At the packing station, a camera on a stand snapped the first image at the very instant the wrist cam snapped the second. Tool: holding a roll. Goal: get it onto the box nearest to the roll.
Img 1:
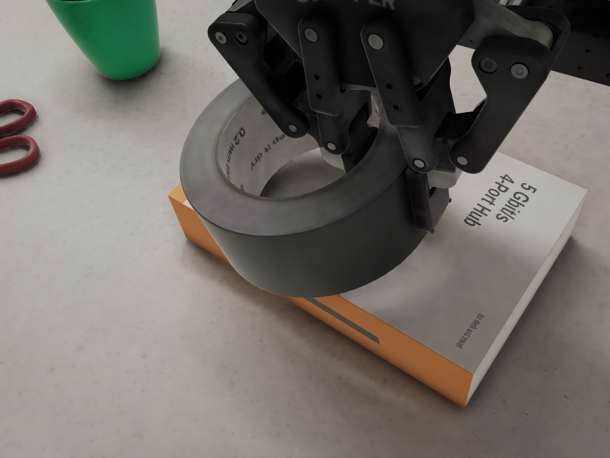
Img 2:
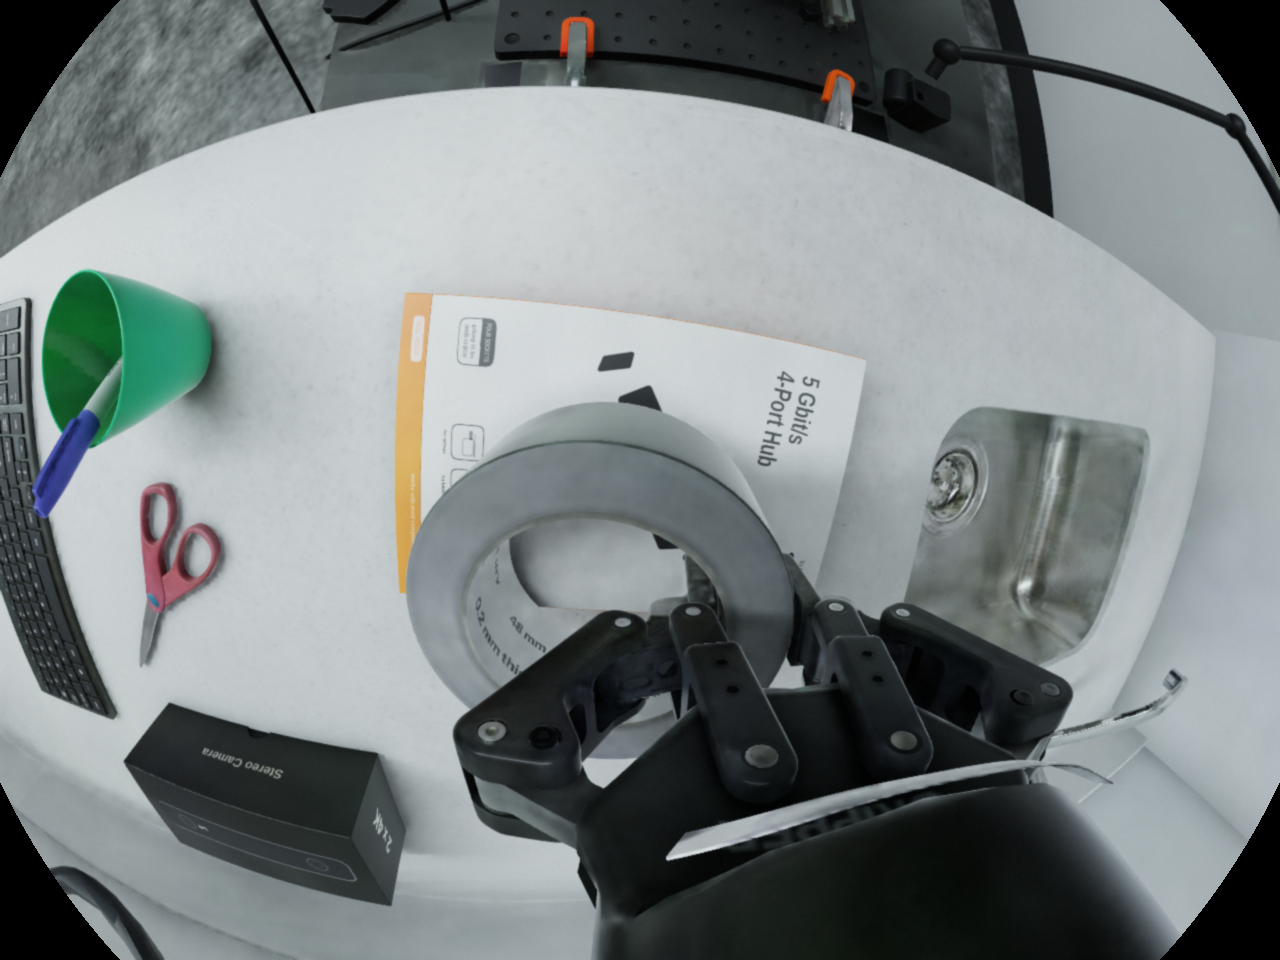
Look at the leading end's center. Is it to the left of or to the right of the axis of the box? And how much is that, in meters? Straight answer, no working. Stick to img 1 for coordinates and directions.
Left, 0.024 m
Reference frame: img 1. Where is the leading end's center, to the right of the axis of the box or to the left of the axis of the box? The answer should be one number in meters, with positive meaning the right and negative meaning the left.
-0.024
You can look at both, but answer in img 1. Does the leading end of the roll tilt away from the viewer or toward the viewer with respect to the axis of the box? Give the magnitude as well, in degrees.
Toward, 2.2°
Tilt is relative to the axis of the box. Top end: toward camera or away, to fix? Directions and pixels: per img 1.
toward
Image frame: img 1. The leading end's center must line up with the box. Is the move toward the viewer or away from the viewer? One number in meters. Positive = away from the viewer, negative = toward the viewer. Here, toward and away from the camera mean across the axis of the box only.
0.016
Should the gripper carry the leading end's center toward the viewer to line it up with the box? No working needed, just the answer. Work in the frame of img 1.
No
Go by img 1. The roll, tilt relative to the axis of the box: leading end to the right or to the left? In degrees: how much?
Right, 10.8°
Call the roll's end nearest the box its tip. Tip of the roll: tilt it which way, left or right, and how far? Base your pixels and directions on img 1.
10.8° to the left
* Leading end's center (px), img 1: [325, 199]
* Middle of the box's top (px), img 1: [370, 192]
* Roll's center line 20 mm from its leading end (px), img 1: [314, 174]
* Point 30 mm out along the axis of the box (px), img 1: [369, 155]
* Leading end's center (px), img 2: [607, 555]
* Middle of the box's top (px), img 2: [633, 475]
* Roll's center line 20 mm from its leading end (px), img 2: [602, 584]
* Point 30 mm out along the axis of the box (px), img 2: [646, 499]
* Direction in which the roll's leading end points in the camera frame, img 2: [0.03, -0.34, 0.94]
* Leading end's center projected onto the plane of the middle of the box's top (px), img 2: [603, 537]
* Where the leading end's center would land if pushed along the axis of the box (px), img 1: [328, 219]
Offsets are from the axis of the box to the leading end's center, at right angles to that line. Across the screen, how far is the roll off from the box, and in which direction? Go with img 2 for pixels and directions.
20 mm to the left
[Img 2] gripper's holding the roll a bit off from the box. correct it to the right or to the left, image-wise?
to the right
